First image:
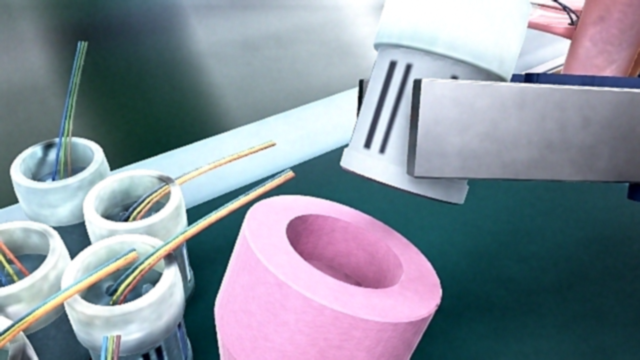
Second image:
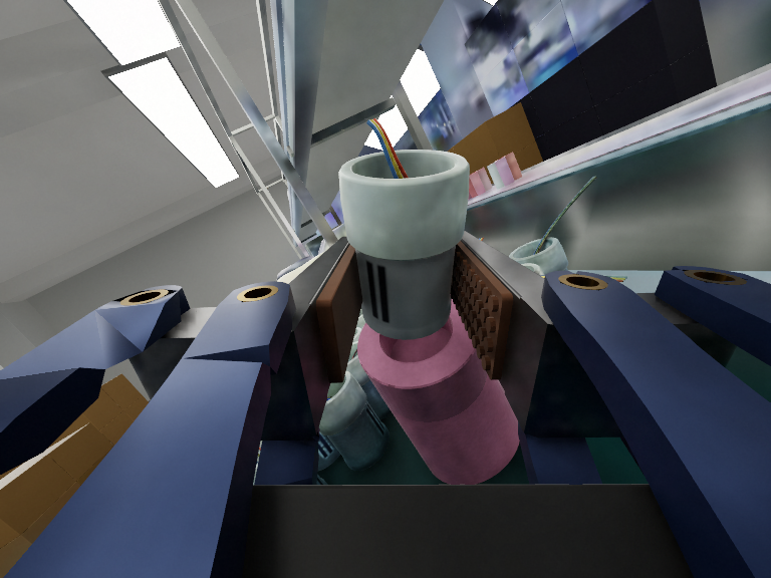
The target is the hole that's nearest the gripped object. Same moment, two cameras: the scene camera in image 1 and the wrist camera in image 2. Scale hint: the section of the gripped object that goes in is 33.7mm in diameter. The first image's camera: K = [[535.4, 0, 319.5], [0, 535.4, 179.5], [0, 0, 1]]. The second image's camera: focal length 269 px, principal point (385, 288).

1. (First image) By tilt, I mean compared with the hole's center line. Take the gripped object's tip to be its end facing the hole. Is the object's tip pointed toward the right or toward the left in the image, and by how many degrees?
Toward the right, 7°
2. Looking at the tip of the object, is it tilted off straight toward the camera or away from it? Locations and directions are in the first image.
Toward
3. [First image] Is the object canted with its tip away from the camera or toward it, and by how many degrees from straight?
Tip toward the camera, 14°
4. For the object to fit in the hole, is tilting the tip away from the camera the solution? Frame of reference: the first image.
Yes
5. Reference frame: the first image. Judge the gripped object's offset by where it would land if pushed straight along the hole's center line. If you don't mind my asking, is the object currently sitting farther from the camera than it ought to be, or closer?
farther
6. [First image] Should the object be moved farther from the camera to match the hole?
No
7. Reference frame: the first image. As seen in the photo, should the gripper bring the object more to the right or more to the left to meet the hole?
It should bring it more to the left.
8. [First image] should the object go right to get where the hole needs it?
no
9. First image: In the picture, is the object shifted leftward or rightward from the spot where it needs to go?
It's shifted rightward.
